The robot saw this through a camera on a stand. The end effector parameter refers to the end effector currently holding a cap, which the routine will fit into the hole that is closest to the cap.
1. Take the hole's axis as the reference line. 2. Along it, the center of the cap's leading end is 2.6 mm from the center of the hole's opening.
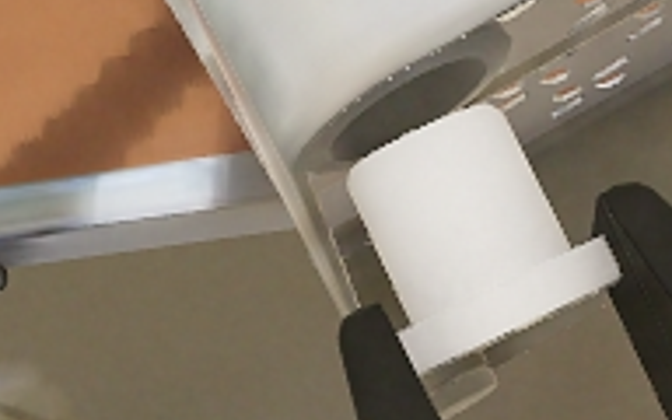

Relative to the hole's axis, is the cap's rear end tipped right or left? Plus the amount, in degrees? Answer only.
left, 5°

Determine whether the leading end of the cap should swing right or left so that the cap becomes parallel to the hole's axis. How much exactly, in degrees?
left, 5°

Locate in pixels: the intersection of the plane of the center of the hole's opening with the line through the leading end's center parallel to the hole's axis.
[402, 111]

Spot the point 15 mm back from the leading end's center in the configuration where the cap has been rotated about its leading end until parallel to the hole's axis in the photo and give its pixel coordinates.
[522, 309]

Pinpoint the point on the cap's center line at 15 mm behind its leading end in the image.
[507, 319]

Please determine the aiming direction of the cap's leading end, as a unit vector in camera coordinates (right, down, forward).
[-0.43, -0.89, 0.14]

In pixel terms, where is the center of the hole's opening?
[408, 109]

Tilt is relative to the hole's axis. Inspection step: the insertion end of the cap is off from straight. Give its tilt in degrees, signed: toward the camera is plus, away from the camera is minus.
7°

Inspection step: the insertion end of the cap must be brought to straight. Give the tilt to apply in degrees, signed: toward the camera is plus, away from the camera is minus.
-7°

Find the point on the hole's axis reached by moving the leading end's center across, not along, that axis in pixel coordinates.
[425, 137]

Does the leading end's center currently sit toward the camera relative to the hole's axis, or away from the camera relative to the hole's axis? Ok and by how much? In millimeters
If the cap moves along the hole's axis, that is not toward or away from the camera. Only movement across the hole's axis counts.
0 mm

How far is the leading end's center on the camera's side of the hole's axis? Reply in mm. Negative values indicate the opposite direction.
0

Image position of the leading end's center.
[419, 139]

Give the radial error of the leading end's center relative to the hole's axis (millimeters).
1 mm
